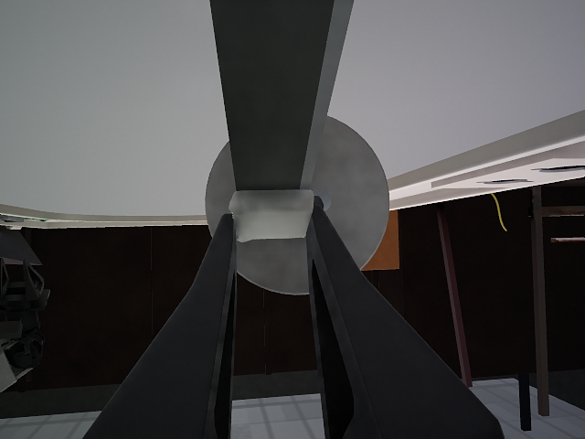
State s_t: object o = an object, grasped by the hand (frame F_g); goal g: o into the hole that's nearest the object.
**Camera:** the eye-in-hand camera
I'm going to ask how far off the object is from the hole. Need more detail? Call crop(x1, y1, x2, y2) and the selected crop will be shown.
crop(130, 60, 450, 380)
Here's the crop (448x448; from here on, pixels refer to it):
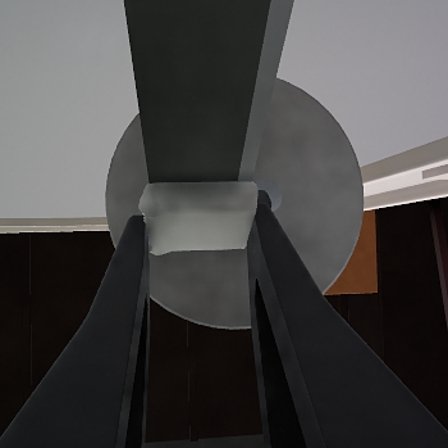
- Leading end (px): (199, 241)
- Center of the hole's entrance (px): (235, 198)
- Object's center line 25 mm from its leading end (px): (201, 200)
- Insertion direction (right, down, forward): [-0.03, 0.04, 1.00]
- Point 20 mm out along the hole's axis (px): (238, 192)
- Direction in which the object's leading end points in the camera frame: [-0.06, 0.32, 0.94]
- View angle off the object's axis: 17°
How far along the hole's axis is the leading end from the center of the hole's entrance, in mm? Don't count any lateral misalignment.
Unclear when looking along the axis: about 19 to 38 mm. A look from the side would settle it.
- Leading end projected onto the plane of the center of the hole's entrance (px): (200, 243)
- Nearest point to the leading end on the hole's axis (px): (241, 186)
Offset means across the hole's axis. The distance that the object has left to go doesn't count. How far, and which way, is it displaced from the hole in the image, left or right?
9.4 mm left
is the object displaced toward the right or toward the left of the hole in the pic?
toward the left
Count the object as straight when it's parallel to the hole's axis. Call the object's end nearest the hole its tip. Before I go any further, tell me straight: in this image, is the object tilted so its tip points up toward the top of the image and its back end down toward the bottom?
No
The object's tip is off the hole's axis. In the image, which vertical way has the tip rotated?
Down
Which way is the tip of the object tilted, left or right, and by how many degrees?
Left, 2 degrees
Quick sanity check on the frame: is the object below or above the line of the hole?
Below
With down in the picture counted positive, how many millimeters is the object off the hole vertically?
12.1 mm
